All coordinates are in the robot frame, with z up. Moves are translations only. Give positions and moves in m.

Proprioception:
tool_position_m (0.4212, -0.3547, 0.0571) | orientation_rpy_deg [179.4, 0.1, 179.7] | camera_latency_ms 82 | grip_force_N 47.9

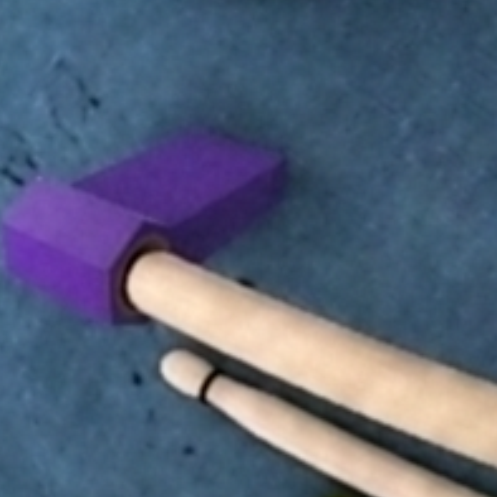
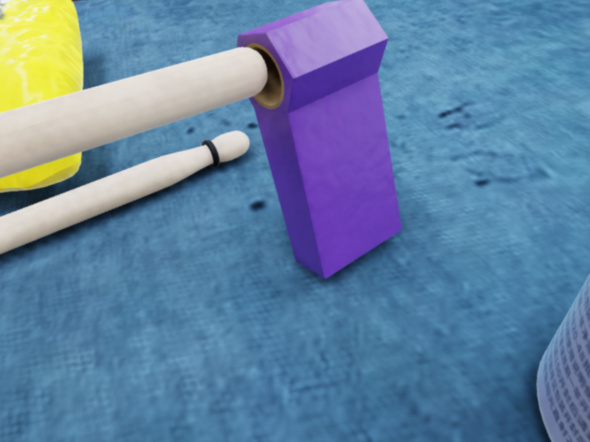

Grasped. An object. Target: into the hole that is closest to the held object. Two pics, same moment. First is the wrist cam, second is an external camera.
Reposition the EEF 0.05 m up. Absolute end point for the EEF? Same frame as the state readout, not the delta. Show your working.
Now at (0.4212, -0.3547, 0.0571)
Move by (0.0000, 0.0000, 0.0500)
x: 0.4212 + 0.0000 = 0.4212
y: -0.3547 + 0.0000 = -0.3547
z: 0.0571 + 0.0500 = 0.1071
Answer: (0.4212, -0.3547, 0.1071)
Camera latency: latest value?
82 ms
